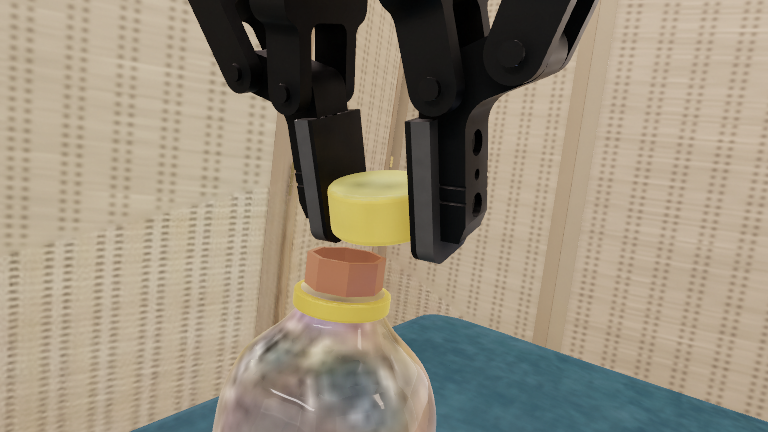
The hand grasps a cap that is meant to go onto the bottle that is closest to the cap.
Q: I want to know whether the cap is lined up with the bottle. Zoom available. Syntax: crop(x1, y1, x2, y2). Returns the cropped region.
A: crop(280, 120, 520, 360)
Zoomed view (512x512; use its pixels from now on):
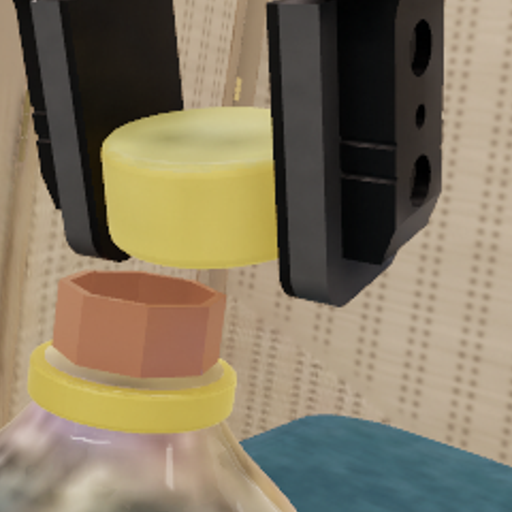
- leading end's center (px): (218, 229)
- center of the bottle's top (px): (143, 287)
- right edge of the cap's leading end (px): (326, 224)
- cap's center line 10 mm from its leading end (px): (214, 159)
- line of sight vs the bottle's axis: 78°
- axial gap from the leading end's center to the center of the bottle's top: 10.6 mm
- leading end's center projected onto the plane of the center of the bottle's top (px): (208, 305)
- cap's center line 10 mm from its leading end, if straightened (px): (227, 156)
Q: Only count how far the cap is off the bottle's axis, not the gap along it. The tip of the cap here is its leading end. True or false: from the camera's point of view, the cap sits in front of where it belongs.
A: True
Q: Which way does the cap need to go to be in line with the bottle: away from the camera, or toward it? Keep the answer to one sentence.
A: It needs to go away from the camera.
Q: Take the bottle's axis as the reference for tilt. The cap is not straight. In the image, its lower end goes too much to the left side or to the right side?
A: right
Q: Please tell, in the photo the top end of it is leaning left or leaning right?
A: left
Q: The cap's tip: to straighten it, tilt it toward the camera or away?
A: Toward, by 13°.
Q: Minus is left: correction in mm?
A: -9.3 mm
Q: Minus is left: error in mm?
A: 9.3 mm
